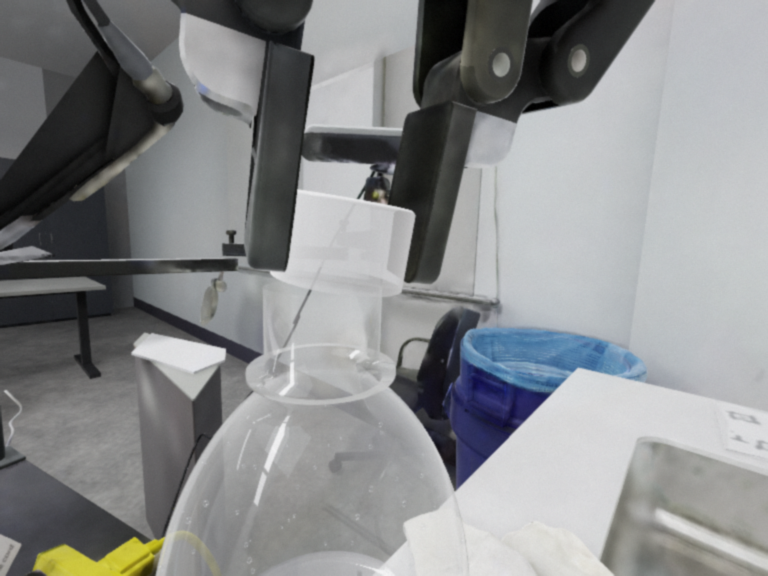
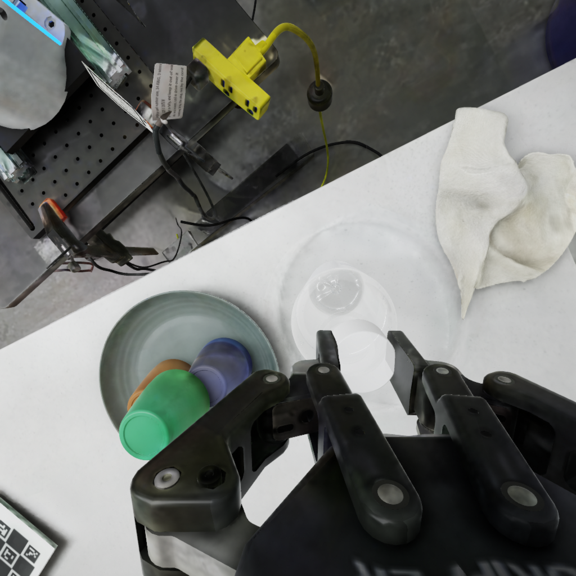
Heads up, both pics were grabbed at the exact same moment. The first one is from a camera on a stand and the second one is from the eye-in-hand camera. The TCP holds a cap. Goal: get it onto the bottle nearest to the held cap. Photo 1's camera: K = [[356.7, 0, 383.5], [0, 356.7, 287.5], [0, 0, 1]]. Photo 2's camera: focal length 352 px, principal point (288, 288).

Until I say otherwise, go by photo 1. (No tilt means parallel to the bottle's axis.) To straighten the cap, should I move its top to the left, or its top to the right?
Top to the left
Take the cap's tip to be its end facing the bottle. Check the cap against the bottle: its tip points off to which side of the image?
Left
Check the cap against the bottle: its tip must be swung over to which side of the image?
Right
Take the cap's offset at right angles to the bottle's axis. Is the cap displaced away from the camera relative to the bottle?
Yes
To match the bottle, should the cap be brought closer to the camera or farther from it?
Closer
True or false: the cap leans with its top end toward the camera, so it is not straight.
True
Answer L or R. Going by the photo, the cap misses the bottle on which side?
R
